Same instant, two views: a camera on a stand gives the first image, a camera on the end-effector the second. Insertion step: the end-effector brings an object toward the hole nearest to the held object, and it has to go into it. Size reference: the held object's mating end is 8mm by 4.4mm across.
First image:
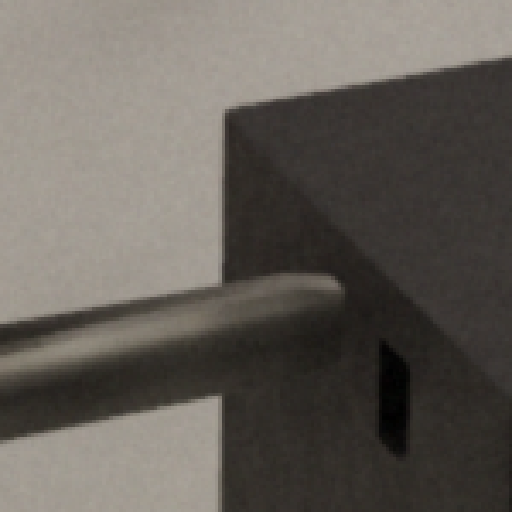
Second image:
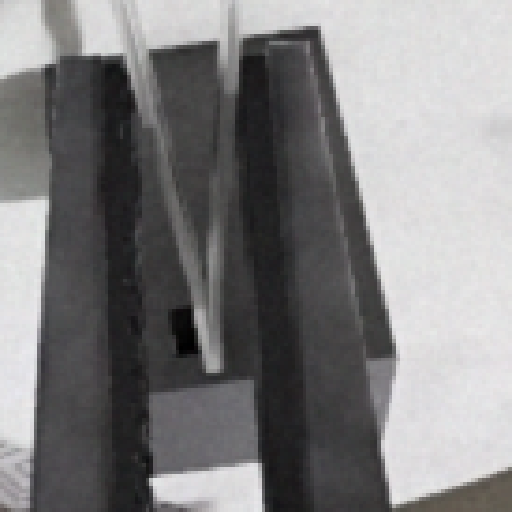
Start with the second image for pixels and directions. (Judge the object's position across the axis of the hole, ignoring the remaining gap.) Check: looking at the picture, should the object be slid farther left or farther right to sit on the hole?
Farther left
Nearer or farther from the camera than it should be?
nearer
